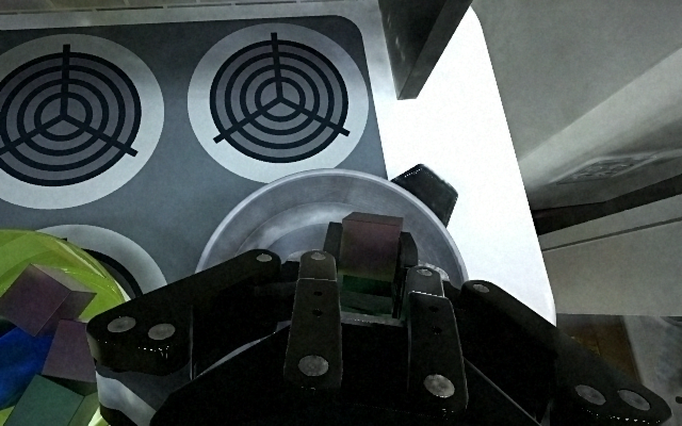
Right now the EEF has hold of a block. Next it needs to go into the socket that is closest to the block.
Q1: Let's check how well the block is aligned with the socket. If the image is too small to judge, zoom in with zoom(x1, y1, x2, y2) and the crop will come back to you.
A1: zoom(280, 190, 430, 340)
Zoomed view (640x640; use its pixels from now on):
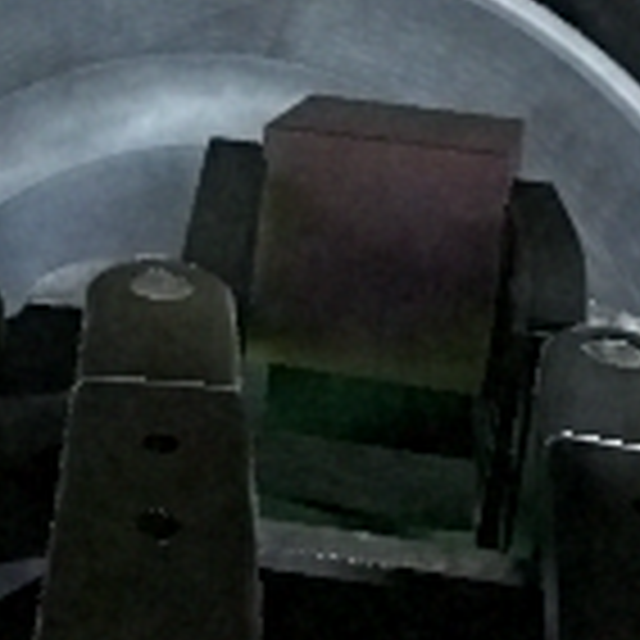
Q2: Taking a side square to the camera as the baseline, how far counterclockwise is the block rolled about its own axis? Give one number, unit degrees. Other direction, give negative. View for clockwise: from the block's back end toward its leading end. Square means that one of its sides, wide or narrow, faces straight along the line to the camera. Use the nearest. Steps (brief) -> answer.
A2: Across its leading end, its midline runs from [267, 328] to [492, 362]
Square to the camera, that would run from [265, 331] to [493, 358]
So it's rolled about 7° clockwise
Answer: -7
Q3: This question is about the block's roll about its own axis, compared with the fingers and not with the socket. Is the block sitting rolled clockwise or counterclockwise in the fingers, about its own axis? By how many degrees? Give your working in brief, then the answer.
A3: Across its leading end, its midline runs from [267, 328] to [492, 362]
Square in the fingers, that would run from [265, 333] to [492, 356]
So it's rolled about 10° clockwise
Answer: clockwise, 10 deg
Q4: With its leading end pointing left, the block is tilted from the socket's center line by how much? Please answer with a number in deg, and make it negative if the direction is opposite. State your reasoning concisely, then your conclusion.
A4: Leading end at [378, 345]
20 mm back along its center line: [397, 168]
If it were straight, that would be at [406, 169]
The difference has a component of 9.3 px left
At about 9.23 px/mm, that's 9.3 / 9.23 = 1.0 mm
Its back end leans asin(1.0 / 20) = 3° that way, so its leading end points right
Answer: -3
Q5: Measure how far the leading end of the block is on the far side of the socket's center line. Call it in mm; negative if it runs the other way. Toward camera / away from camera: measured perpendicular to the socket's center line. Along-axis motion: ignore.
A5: -2.1
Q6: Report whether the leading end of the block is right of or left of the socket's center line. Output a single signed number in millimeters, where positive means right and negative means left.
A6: -1.2
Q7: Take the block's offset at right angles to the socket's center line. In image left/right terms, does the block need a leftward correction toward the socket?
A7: No
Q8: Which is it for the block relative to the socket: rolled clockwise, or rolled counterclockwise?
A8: clockwise
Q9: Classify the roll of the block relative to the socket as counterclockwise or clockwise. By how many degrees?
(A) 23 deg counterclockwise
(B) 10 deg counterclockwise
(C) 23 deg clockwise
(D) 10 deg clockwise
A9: D
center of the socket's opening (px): [379, 407]
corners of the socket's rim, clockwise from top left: [270, 356], [483, 388], [504, 466], [260, 428]
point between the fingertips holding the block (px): [370, 249]
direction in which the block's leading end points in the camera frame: [-0.09, 0.98, 0.15]
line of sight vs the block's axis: 73 deg
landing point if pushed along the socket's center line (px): [368, 411]
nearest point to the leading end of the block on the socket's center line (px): [390, 341]
